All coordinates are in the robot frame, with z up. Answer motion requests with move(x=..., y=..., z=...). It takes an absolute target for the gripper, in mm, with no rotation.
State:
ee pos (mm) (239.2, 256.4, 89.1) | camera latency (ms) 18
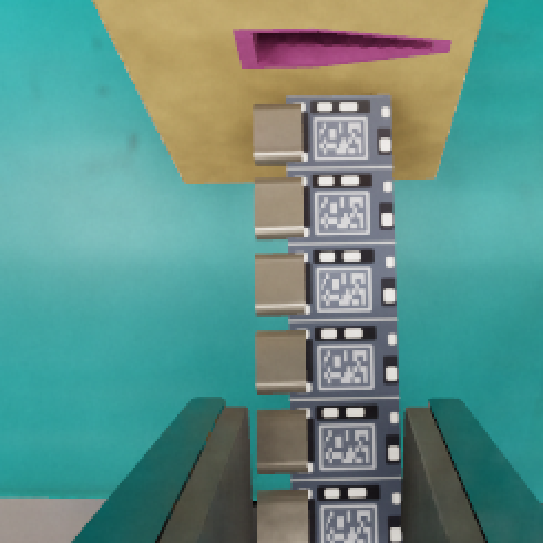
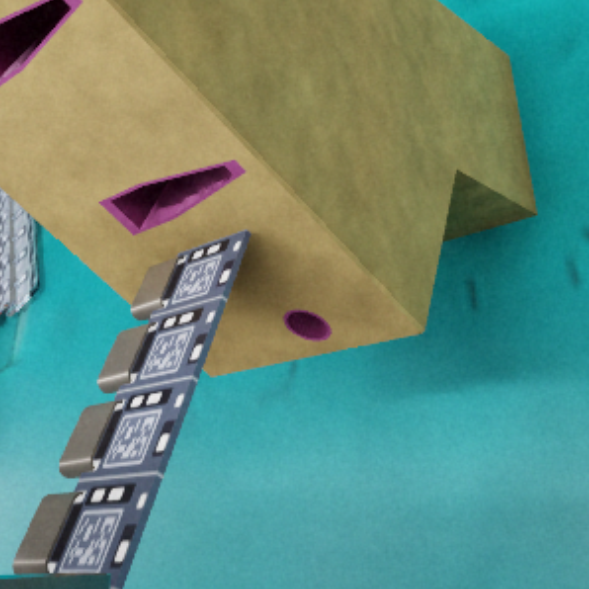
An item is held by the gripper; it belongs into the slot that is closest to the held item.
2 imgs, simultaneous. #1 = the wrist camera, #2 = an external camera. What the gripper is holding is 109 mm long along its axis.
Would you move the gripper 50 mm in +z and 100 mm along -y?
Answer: move(x=239.2, y=156.4, z=139.1)
